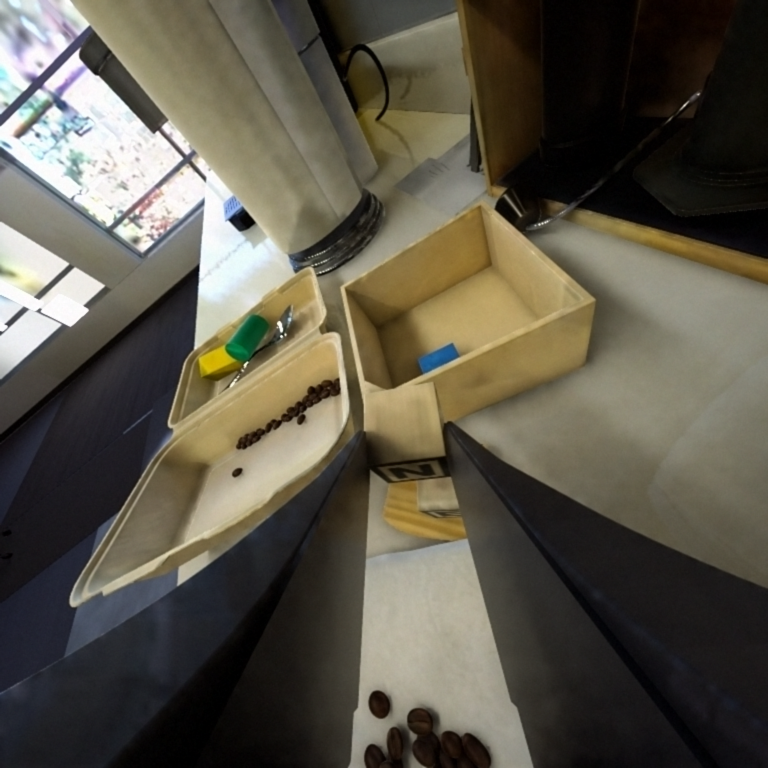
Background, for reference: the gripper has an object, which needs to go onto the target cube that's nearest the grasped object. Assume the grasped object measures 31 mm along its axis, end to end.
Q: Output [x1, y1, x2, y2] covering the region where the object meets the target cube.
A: [360, 360, 520, 520]
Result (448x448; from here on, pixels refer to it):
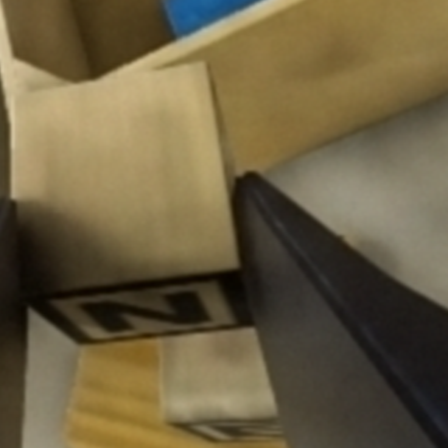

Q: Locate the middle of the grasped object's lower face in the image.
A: (157, 245)

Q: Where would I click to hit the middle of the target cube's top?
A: (228, 337)

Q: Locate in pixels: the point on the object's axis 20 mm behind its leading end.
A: (133, 201)

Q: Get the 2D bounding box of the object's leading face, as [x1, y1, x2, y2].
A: [68, 150, 262, 347]

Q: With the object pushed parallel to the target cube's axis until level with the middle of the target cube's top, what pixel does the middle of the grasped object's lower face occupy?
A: (218, 296)

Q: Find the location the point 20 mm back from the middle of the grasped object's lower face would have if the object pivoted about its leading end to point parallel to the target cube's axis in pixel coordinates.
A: (107, 203)

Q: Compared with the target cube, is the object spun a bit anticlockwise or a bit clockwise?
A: anticlockwise

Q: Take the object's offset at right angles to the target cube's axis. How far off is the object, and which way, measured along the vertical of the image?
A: 7.9 mm toward the top

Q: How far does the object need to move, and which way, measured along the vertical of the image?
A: 7.9 mm toward the bottom

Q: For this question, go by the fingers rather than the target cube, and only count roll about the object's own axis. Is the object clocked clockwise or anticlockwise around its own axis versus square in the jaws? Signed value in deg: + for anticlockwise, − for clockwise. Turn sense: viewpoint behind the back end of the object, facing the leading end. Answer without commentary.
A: -1

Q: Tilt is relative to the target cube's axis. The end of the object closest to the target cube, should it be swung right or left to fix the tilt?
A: It should be swung right.
